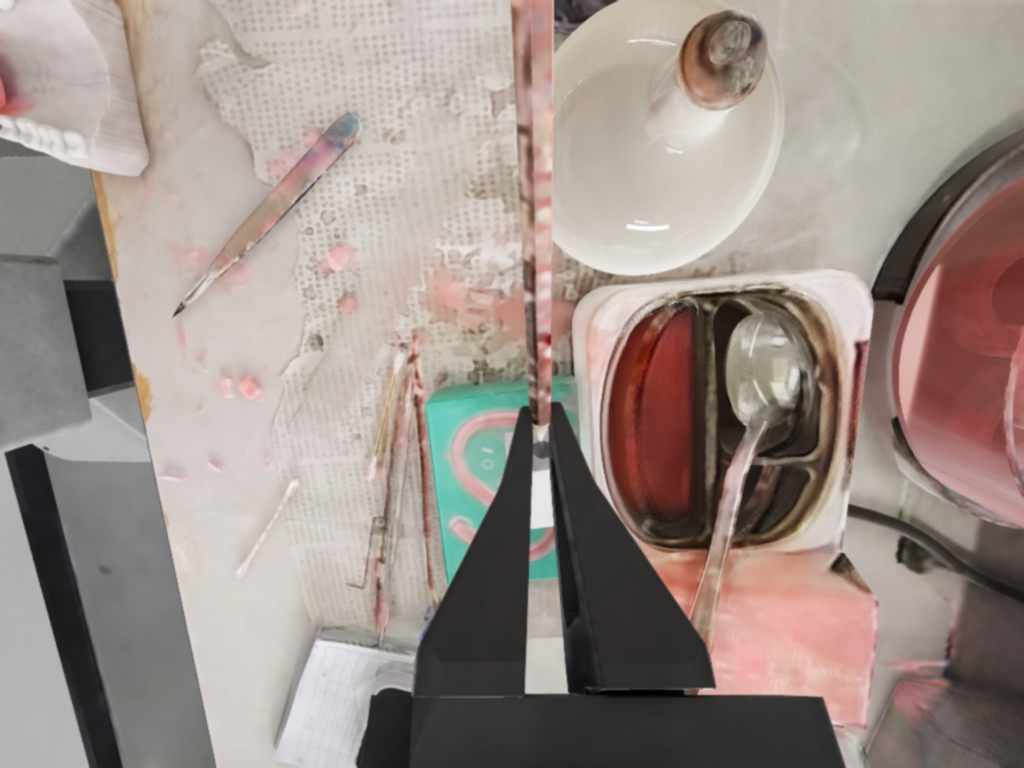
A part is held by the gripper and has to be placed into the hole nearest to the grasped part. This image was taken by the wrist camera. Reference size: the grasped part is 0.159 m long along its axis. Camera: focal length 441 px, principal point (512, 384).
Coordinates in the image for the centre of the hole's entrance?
(542, 449)
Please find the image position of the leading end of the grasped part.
(541, 441)
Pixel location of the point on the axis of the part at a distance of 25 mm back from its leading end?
(540, 388)
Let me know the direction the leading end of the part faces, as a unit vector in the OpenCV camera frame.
[0.06, 0.72, 0.69]
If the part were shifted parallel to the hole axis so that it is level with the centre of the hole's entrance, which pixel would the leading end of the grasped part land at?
(540, 471)
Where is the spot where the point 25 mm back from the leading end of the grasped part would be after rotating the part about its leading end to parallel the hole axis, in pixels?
(541, 385)
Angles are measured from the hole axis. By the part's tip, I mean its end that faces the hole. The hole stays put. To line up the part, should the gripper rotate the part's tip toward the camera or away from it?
Rotate the tip 2° toward the camera.
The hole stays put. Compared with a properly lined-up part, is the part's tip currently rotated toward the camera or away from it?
The tip is rotated 2° away from the camera.
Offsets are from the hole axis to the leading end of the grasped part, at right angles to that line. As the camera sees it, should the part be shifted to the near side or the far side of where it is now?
the far side
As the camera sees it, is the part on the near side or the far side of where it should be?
the near side
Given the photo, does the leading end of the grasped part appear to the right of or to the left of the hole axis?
Left
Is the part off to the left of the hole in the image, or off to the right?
It's off to the left.
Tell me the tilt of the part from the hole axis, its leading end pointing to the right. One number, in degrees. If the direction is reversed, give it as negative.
1
